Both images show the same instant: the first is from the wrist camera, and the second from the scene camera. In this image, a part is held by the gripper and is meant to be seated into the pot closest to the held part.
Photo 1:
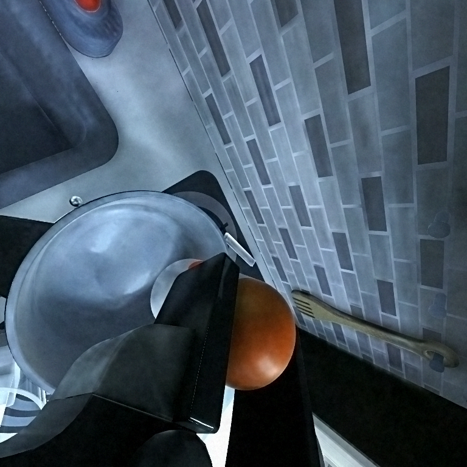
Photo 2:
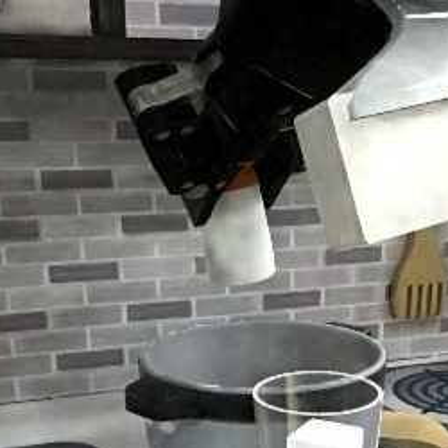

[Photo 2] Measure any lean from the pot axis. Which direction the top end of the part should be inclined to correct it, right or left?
It should be inclined to the right.

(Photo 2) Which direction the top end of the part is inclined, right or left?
It is inclined to the left.

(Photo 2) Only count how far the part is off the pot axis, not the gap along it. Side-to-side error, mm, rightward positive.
-10.0 mm

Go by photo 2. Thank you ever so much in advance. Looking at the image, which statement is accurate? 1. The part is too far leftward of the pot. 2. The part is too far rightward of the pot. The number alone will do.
1

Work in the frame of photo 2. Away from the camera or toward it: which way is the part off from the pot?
away

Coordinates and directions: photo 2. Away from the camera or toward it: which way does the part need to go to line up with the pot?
toward

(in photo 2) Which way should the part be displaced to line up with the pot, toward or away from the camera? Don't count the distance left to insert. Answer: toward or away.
toward

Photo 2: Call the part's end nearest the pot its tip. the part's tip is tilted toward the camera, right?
no

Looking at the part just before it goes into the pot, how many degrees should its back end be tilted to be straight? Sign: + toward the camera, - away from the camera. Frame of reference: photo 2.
-4°

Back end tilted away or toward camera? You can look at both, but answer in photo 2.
toward
